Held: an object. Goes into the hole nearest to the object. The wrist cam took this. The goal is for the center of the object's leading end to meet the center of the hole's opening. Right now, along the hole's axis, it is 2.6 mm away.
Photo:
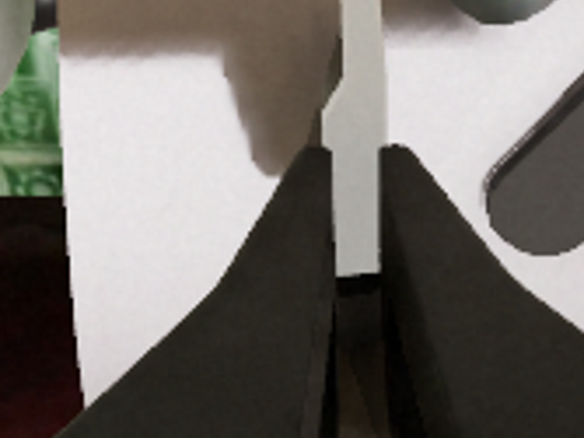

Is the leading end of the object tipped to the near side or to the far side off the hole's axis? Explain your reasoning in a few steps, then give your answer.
If it were straight, the object would be seen about 49° from end-on
It's seen about 45° from end-on
Its tail end leans 49 - 45 = 4° to the near side, so its leading end points to the far side
=> far side
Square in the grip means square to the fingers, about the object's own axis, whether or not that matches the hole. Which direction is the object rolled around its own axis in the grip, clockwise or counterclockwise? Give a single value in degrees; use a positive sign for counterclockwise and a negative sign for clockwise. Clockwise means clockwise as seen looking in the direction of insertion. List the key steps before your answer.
Across its leading end, its midline runs from (329, 274) to (386, 268)
Square in the fingers, that would run from (329, 272) to (386, 269)
So it's rolled about 5° counterclockwise
=> 5
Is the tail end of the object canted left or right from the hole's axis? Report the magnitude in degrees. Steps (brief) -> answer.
Leading end at (357, 271)
30 mm back along its center line: (349, 39)
If it were straight, that would be at (287, 37)
The difference has a component of 58.2 px right
At about 10.71 px/mm, that's 58.2 / 10.71 = 5.4 mm
Its tail end leans asin(5.4 / 30) = 10° that way, so its leading end points left
=> right, 10°
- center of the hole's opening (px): (346, 286)
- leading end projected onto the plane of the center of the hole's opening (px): (363, 288)
